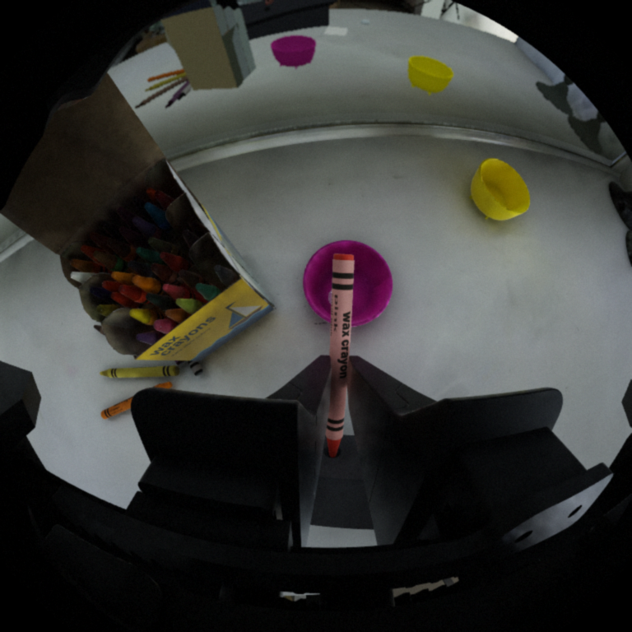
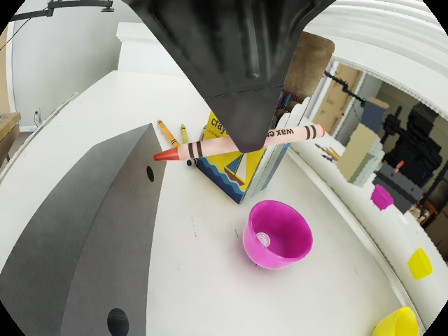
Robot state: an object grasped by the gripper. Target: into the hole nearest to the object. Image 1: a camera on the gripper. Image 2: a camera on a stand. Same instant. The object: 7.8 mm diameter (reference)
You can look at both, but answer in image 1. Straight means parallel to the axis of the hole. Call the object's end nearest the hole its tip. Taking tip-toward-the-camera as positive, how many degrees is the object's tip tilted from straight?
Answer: 5 degrees
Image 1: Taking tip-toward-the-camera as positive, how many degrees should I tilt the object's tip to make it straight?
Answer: -5 degrees
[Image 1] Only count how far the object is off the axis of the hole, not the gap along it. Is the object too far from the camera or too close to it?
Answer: Too close to the camera, by 8.5 mm.
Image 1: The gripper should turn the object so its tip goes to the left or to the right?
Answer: So the tip goes to the right.
